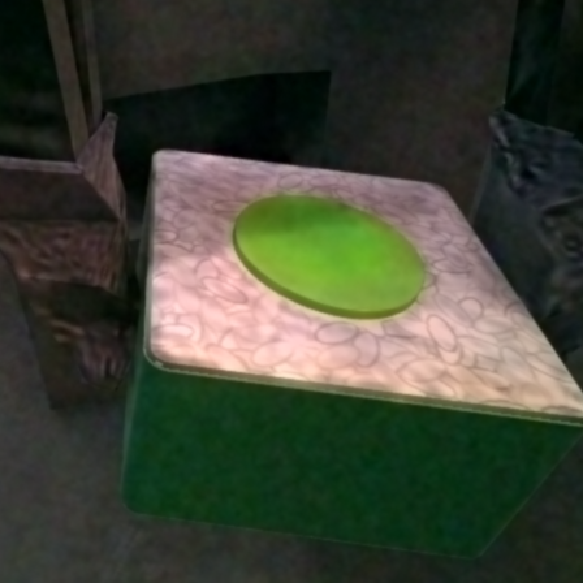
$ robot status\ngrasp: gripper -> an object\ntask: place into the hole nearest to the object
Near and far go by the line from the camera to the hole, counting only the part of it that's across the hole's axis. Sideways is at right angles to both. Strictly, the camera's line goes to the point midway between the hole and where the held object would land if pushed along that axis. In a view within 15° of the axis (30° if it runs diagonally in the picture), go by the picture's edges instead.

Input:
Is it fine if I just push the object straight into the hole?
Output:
Not yet. Tilt the object's tail end 8.2° right and 7.9° away from the camera, pivoting on its leading end. Turn it 13.1° counterclockwise, as seen from its tail end. Shift the object 6.9 mm left and 6.1 mm toward the camera. Then push it straight in.

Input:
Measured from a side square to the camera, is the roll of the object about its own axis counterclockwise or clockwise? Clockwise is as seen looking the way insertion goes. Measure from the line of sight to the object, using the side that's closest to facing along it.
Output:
Clockwise

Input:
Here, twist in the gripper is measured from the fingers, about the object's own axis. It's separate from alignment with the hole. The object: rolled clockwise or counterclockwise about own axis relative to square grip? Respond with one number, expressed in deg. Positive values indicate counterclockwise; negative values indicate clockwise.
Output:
-9.7

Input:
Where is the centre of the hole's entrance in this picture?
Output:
(192, 163)

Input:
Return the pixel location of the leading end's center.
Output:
(278, 232)

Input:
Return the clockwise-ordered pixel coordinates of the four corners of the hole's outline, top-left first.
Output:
(44, 109), (332, 61), (317, 208), (73, 250)

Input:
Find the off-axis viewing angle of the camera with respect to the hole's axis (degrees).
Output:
35.9°

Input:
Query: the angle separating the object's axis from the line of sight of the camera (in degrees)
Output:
36.7°

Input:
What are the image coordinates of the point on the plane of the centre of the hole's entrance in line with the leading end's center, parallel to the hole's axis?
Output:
(247, 173)

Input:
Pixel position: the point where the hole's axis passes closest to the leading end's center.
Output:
(216, 222)

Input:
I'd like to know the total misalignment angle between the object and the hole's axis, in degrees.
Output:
11.3°
